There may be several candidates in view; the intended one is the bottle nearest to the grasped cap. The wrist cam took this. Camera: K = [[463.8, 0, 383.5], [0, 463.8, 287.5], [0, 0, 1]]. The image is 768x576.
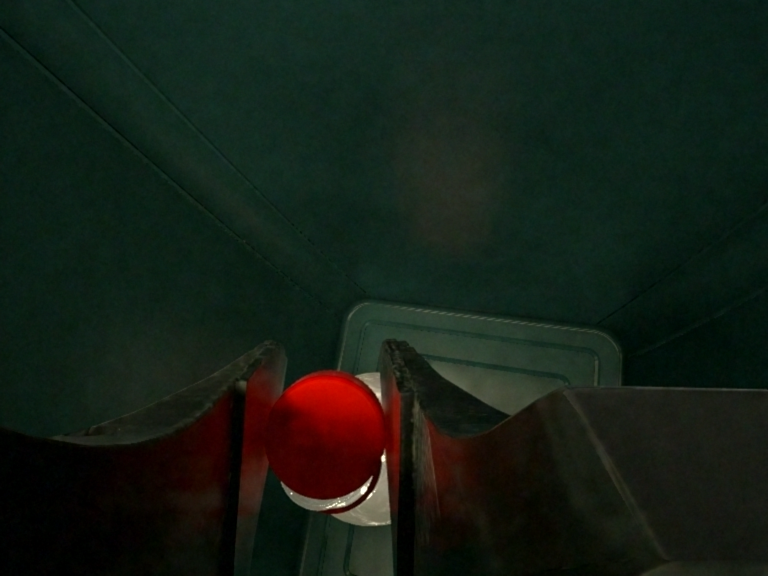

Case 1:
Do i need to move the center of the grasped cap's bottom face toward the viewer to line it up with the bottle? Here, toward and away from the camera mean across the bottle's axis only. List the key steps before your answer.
Leading end at (329, 427), bottle at (317, 464)
Gap along the axis ≈ 5.7 mm
Pushed straight on, it lands at (335, 426)
Its miss has a component of 24.3 px toward the viewer
Scale that way ≈ 3.3 px/mm
Offset = 24.3 / 3.3 = 7.4 mm
Answer: no

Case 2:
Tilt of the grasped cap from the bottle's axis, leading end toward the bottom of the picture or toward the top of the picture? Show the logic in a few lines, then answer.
Leading end at (329, 427)
10 mm back along its center line: (326, 435)
If it were straight, that would be at (317, 428)
The difference has a component of 8.3 px toward the bottom of the picture
At about 4.0 px/mm, that's 8.3 / 4.0 = 2.1 mm
Its rear end leans asin(2.1 / 10) = 12° that way, so its leading end points toward the top of the picture
Answer: up

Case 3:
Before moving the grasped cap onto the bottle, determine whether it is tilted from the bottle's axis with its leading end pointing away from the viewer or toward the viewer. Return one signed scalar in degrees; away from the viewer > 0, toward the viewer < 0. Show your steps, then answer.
Leading end at (329, 427)
10 mm back along its center line: (326, 435)
If it were straight, that would be at (317, 428)
The difference has a component of 7.3 px toward the viewer
At about 3.69 px/mm, that's 7.3 / 3.69 = 2.0 mm
Its rear end leans asin(2.0 / 10) = 12° that way, so its leading end points away from the viewer
Answer: 12
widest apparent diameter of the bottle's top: 91 px
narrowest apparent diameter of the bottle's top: 81 px
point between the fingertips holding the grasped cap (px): (331, 329)
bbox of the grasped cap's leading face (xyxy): [273, 370, 385, 485]
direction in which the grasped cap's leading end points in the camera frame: [-0.02, 0.09, 1.00]
